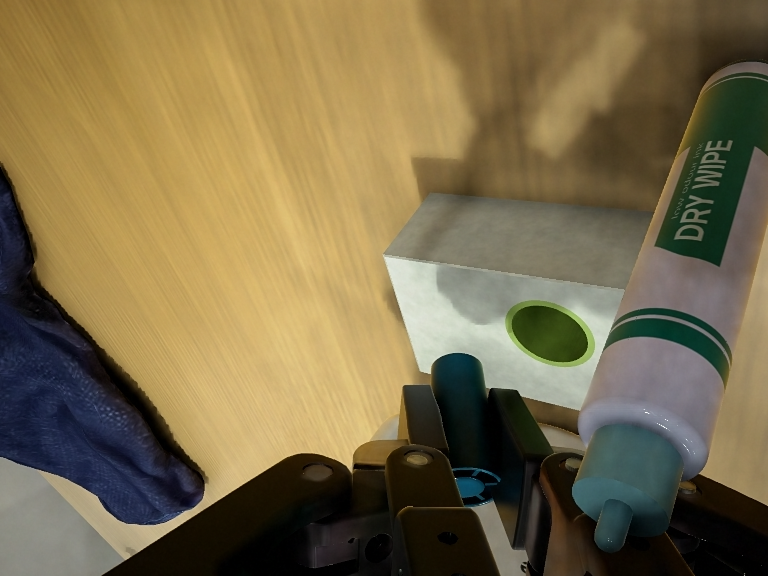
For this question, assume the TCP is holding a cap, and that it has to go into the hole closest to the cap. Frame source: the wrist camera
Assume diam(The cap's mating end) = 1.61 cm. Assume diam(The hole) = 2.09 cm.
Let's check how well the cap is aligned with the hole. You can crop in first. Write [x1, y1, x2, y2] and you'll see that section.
[280, 230, 620, 570]
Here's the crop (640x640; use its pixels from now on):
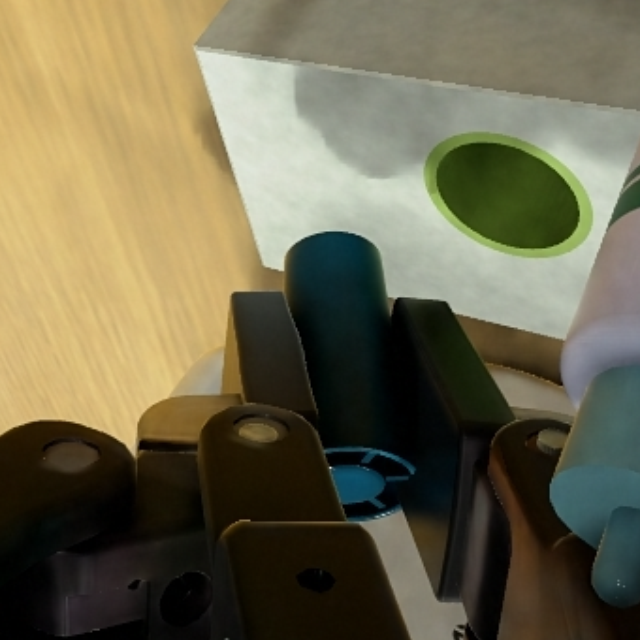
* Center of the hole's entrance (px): (505, 197)
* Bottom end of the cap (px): (332, 260)
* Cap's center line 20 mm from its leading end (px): (340, 380)
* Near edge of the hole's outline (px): (531, 154)
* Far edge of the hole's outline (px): (482, 236)
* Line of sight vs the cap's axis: 51.2 deg
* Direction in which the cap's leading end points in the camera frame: [0.03, -0.70, 0.72]
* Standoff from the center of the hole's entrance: 17.1 mm
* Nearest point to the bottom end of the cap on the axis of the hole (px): (463, 285)
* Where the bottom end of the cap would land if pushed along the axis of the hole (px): (379, 178)
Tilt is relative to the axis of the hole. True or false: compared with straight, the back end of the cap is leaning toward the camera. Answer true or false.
true
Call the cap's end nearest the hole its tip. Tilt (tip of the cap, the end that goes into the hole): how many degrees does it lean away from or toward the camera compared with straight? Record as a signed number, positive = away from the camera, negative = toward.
8.3°
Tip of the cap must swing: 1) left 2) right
2
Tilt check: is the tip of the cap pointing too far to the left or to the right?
left
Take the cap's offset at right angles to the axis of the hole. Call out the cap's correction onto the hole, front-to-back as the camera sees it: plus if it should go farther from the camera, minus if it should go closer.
-9.6 mm
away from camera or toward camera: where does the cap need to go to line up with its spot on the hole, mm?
toward camera, 9.6 mm
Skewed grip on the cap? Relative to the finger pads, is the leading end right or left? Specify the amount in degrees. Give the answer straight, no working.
Right, 1.5 deg
